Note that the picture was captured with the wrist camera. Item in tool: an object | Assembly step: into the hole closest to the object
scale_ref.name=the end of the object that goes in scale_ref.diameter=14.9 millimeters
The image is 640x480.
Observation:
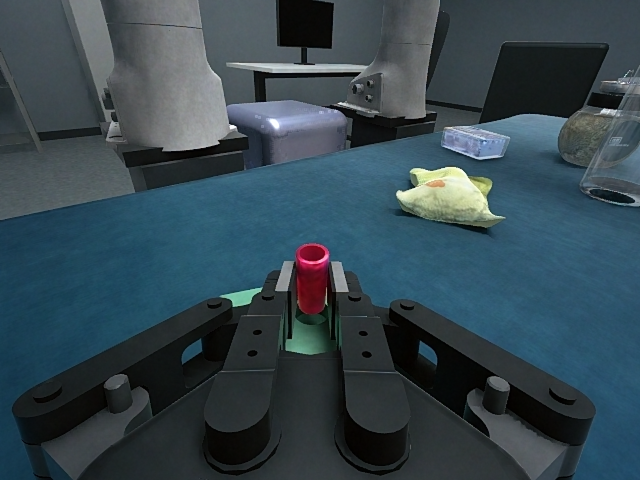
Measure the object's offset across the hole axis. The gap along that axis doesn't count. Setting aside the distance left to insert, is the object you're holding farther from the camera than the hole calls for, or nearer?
Farther

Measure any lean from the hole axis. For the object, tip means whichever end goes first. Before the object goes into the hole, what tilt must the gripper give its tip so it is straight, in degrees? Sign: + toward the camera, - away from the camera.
+4°

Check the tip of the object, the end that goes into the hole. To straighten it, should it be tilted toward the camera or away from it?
Toward the camera
